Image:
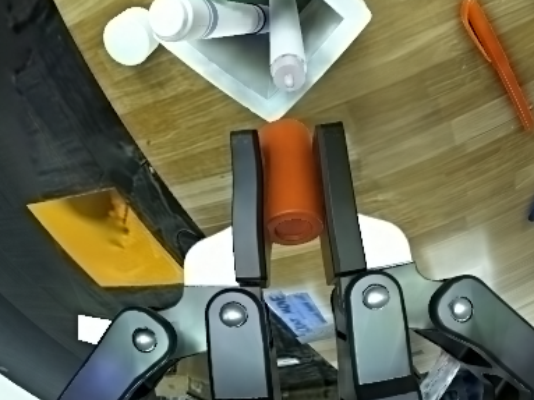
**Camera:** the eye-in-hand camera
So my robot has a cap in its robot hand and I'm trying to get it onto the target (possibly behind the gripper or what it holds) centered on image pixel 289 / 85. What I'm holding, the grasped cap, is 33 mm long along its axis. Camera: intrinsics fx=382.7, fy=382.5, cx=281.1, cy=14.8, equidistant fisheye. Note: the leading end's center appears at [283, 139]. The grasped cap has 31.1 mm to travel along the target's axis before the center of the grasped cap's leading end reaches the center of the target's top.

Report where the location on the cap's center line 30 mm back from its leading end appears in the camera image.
[292, 220]

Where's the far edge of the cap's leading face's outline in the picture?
[282, 158]

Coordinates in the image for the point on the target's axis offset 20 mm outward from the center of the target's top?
[288, 113]

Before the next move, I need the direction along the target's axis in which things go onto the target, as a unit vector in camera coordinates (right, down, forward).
[0.04, -0.28, 0.96]

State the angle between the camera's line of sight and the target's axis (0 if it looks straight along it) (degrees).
27°

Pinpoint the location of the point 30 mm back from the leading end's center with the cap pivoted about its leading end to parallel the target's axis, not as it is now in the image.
[279, 211]

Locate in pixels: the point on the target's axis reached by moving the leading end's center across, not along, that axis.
[287, 133]

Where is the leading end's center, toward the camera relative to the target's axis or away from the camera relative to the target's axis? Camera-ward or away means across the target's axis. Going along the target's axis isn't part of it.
away

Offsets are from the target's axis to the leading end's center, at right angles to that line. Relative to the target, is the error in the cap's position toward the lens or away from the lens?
Away from the lens

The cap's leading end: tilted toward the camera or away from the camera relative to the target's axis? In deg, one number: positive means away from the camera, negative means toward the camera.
-7

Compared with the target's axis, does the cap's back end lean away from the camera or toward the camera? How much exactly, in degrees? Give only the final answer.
away, 7°

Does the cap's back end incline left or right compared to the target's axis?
right

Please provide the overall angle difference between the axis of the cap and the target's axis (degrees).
9°
